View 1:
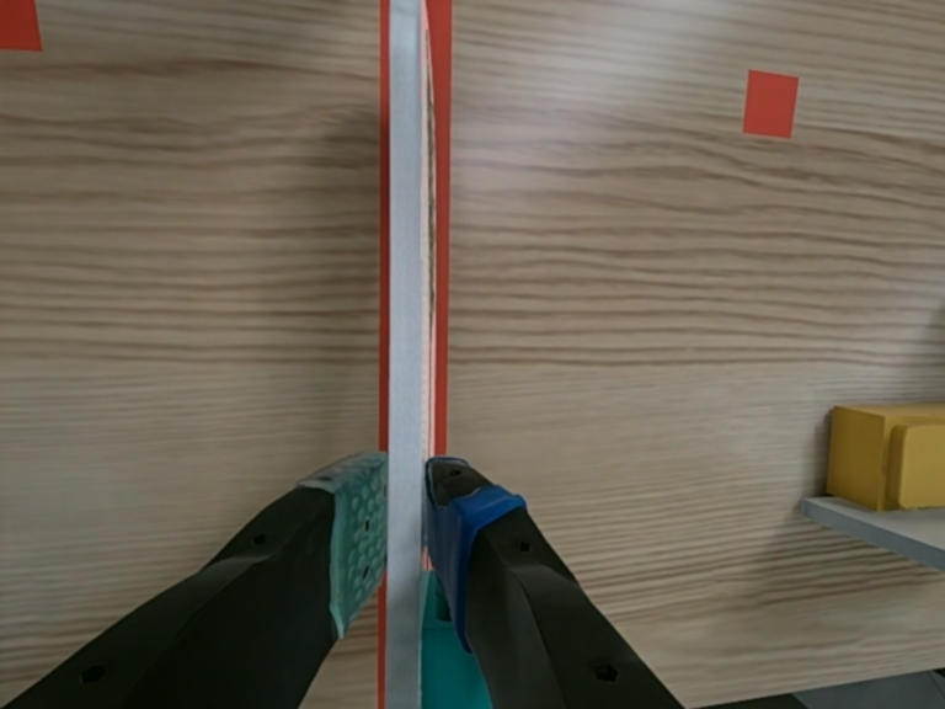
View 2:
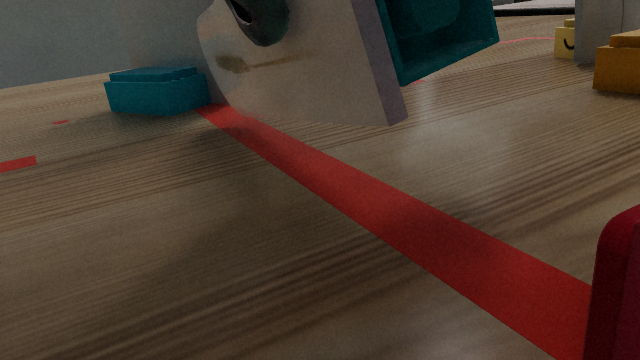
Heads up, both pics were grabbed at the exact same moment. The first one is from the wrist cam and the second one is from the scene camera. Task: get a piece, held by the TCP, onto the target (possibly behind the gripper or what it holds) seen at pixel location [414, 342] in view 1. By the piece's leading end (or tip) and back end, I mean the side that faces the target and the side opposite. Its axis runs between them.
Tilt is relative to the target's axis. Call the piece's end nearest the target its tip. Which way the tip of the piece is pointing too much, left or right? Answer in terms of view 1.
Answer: It points too much to the right.

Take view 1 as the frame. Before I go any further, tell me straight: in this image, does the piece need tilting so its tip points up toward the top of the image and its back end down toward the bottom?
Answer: Yes

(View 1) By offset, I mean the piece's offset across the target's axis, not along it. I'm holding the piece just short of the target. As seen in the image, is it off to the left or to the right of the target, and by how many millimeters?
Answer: To the right, 1.1 mm

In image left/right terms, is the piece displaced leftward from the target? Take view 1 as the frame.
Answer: No
